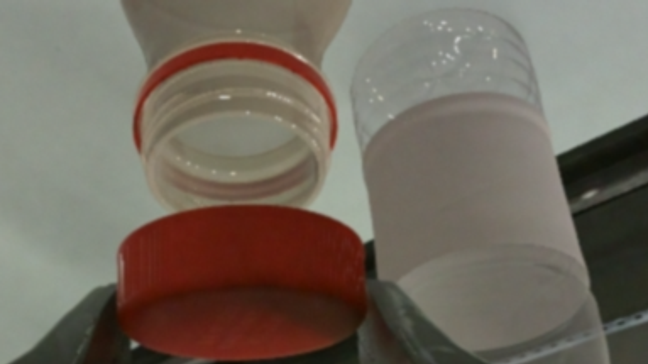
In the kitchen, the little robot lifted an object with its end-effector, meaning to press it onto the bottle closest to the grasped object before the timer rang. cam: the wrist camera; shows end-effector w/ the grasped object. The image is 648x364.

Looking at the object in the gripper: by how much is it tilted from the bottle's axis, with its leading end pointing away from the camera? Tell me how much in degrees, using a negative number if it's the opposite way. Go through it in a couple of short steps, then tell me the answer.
If it were straight, the object would be seen about 54° from end-on
It's seen about 67° from end-on
Its tail end leans 67 - 54 = 13° away from the camera, so its leading end points towards the camera
Answer: -13

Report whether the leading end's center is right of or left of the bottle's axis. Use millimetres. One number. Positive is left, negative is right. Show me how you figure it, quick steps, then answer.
Leading end at [240, 258], bottle at [236, 177]
Gap along the axis ≈ 26.4 mm
Pushed straight on, it lands at [238, 139]
Its miss has a component of 3.0 px right
Scale that way ≈ 5.41 px/mm
Offset = 3.0 / 5.41 = 0.6 mm
Answer: -0.6

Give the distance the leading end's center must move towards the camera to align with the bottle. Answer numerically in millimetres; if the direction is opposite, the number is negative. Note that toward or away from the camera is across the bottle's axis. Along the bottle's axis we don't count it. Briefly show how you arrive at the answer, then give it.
Leading end at [240, 258], bottle at [236, 177]
Gap along the axis ≈ 26.4 mm
Pushed straight on, it lands at [238, 139]
Its miss has a component of 37.6 px towards the camera
Scale that way ≈ 3.72 px/mm
Offset = 37.6 / 3.72 = 10.1 mm
Answer: -10.1

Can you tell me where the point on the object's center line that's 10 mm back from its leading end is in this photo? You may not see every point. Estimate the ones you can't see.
[242, 316]

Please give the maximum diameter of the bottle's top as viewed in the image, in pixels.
181

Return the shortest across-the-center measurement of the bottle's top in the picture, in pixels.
121

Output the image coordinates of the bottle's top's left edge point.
[144, 178]

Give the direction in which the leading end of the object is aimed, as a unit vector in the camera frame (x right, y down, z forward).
[-0.03, -0.94, 0.34]

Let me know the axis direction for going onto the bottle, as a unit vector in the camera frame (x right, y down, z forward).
[-0.02, -0.84, 0.55]

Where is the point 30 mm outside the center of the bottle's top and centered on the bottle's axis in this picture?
[238, 310]

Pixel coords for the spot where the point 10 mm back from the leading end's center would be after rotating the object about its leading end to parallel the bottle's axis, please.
[241, 310]
